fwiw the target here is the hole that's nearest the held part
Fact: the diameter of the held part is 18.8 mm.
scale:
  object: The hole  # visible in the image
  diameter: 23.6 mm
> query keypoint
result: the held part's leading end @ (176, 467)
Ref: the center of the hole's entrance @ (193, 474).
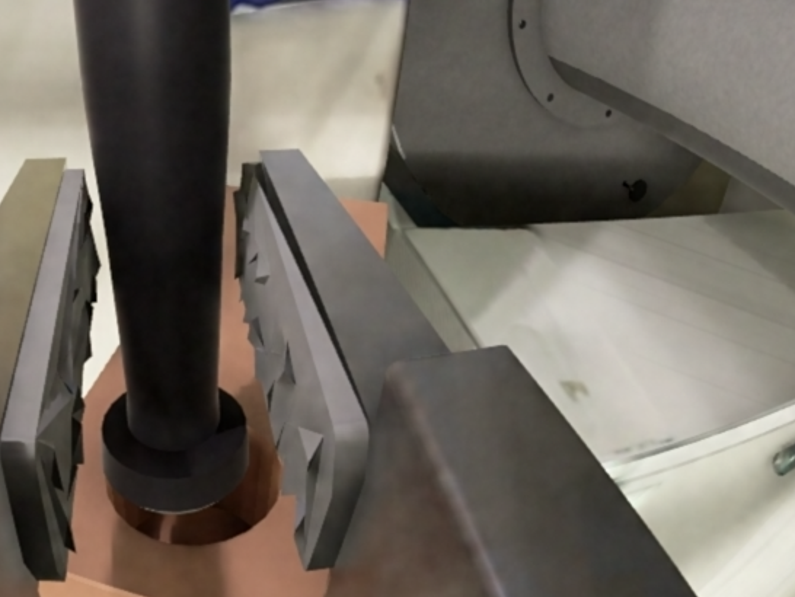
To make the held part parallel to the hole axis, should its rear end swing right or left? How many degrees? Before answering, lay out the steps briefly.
Leading end at (176, 467)
50 mm back along its center line: (156, 98)
If it were straight, that would be at (163, 102)
The difference has a component of 7.8 px left
At about 10.84 px/mm, that's 7.8 / 10.84 = 0.7 mm
Its rear end leans asin(0.7 / 50) = 1° that way, so its leading end points right
=> right, 1 degree

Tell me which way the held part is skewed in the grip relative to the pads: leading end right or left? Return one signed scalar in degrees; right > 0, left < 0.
1

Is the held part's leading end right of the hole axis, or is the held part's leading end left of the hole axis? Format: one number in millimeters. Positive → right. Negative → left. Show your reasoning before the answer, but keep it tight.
Leading end at (176, 467), hole at (193, 474)
Gap along the axis ≈ 2.6 mm
Pushed straight in, it lands at (176, 478)
Its miss has a component of 17.4 px left
Scale that way ≈ 7.51 px/mm
Offset = 17.4 / 7.51 = 2.3 mm
=> -2.3

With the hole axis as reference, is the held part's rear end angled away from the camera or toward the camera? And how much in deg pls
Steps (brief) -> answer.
If it were straight, the held part would be seen about 39° from end-on
It's seen about 41° from end-on
Its rear end leans 41 - 39 = 2° away from the camera, so its leading end points toward the camera
=> away, 2 degrees

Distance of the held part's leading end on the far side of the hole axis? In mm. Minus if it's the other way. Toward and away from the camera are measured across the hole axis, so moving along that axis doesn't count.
-0.7
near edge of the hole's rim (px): (195, 546)
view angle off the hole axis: 39 degrees
